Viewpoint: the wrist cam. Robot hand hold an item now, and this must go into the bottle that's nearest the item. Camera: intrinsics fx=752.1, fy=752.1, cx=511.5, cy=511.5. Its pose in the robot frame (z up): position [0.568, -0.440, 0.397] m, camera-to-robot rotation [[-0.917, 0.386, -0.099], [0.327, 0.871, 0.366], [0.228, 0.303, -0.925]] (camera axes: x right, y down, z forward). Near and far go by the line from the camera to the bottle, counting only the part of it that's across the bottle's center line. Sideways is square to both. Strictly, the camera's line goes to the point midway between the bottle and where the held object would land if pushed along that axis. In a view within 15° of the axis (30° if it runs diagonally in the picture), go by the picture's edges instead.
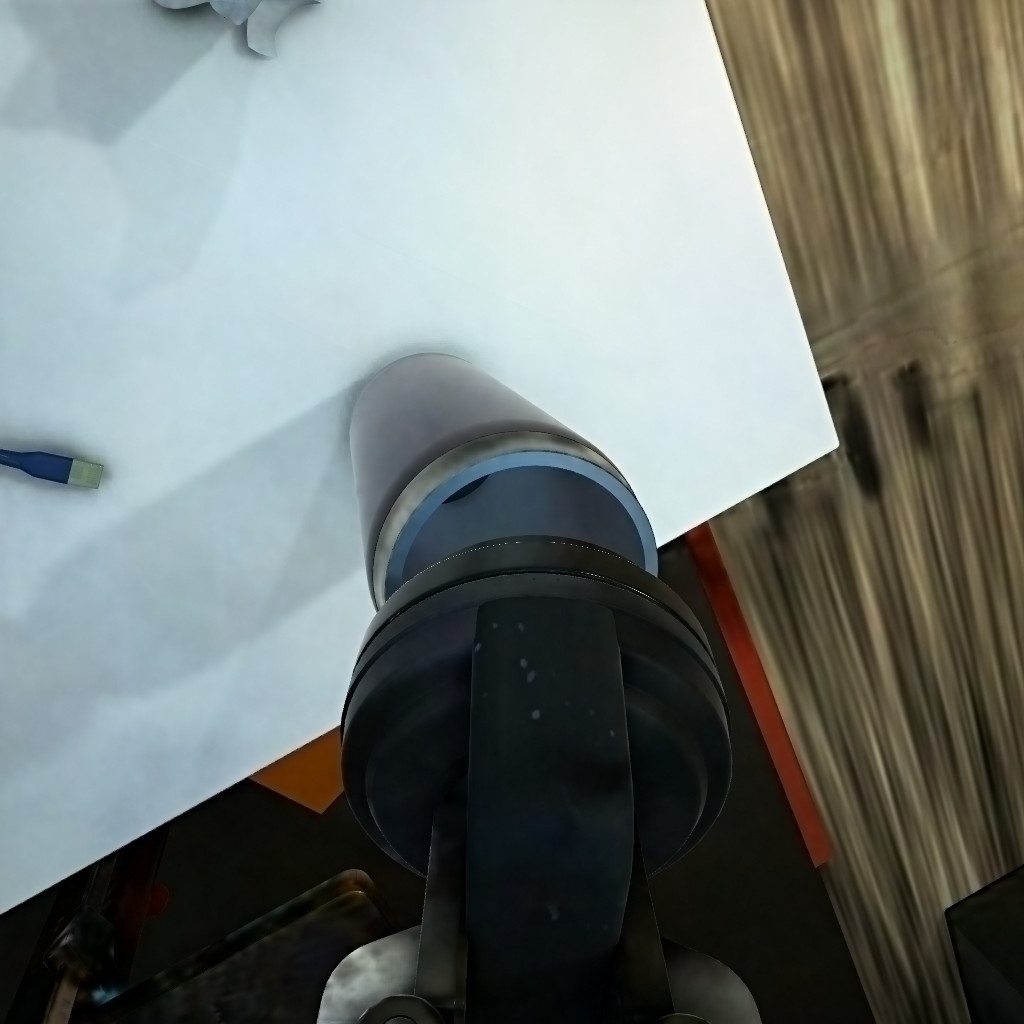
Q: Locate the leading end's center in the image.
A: (533, 665)

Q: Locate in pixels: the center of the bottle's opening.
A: (527, 588)

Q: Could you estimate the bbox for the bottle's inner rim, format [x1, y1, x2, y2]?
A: [399, 465, 645, 698]

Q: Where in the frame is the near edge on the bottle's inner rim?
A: (468, 482)

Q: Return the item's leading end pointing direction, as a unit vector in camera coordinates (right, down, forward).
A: [0.01, -0.50, 0.86]

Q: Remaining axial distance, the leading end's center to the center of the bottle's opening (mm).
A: 40 mm

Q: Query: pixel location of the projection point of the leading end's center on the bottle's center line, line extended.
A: (570, 657)

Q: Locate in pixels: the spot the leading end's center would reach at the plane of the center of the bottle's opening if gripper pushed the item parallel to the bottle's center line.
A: (496, 594)

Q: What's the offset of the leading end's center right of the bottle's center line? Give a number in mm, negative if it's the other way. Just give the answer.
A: -8

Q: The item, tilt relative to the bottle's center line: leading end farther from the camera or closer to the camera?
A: closer

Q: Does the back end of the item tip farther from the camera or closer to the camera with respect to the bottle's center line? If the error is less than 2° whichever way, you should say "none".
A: farther

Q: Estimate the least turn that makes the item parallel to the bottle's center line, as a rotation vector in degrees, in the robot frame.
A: [7, -17, 0]

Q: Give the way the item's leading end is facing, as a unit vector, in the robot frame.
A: [-0.29, -0.12, -0.95]
